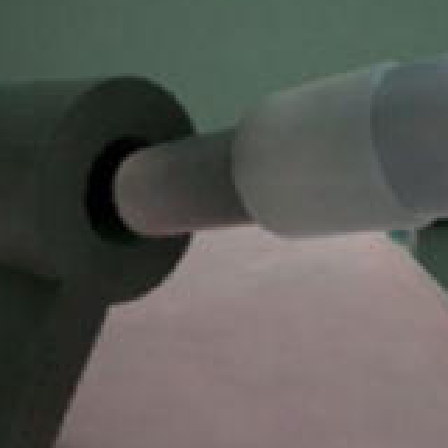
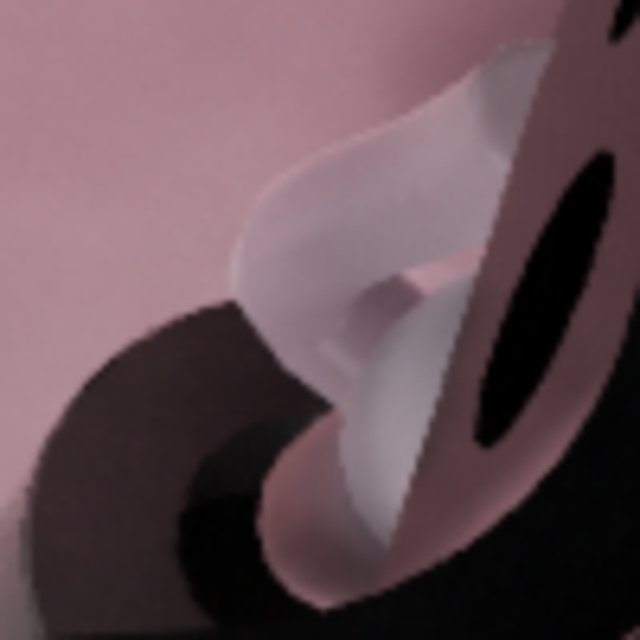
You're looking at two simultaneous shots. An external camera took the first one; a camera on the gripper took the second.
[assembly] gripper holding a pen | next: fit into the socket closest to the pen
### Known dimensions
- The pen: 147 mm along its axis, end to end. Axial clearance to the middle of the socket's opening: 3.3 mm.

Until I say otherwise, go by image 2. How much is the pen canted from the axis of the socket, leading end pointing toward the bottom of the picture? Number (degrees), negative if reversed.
-13
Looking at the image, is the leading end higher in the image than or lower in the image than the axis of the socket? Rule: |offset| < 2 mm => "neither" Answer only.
neither
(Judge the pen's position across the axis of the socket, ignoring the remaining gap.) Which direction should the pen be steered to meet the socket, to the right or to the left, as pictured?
It should be steered to the left.
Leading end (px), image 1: (141, 194)
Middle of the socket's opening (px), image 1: (129, 191)
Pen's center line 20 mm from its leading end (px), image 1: (270, 172)
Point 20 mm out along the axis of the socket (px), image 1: (255, 211)
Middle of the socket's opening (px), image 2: (315, 537)
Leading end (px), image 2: (352, 519)
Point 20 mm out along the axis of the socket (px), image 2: (442, 371)
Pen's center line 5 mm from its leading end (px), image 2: (378, 500)
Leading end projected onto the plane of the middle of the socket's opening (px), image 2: (332, 545)
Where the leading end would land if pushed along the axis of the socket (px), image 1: (123, 191)
